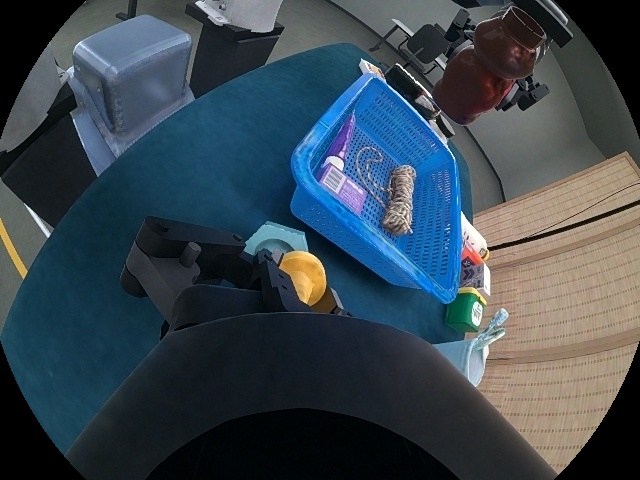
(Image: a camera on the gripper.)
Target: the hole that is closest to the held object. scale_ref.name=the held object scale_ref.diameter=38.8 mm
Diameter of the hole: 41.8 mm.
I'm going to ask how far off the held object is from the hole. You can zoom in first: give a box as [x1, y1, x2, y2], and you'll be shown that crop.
[200, 190, 350, 340]
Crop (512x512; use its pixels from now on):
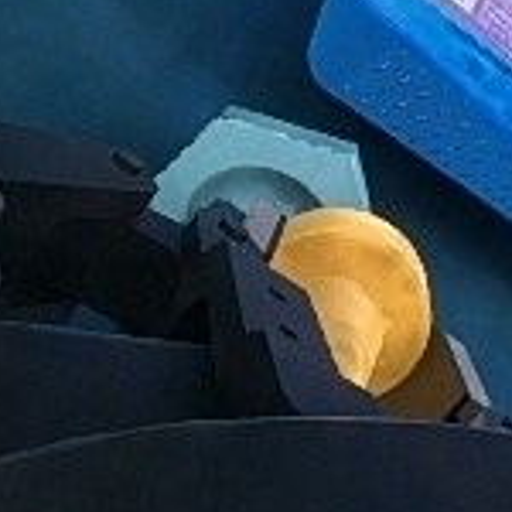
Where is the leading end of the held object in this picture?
(337, 291)
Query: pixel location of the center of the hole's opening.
(254, 245)
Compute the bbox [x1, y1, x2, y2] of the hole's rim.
[175, 166, 335, 320]
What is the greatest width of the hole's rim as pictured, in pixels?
163 px
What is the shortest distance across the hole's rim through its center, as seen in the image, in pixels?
151 px
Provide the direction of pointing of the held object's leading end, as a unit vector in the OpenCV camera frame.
[-0.03, -0.21, 0.98]
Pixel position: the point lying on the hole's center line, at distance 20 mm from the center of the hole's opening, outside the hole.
(240, 273)
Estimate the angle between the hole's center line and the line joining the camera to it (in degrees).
21°
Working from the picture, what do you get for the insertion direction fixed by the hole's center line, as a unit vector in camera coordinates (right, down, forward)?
[-0.02, -0.23, 0.97]
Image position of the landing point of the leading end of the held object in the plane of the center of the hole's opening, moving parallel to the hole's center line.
(344, 248)
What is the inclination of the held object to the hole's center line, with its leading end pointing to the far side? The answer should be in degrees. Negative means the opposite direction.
+1
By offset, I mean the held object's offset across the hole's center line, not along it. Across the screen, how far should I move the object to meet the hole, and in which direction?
22.0 mm to the left
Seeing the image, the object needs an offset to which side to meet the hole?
The left
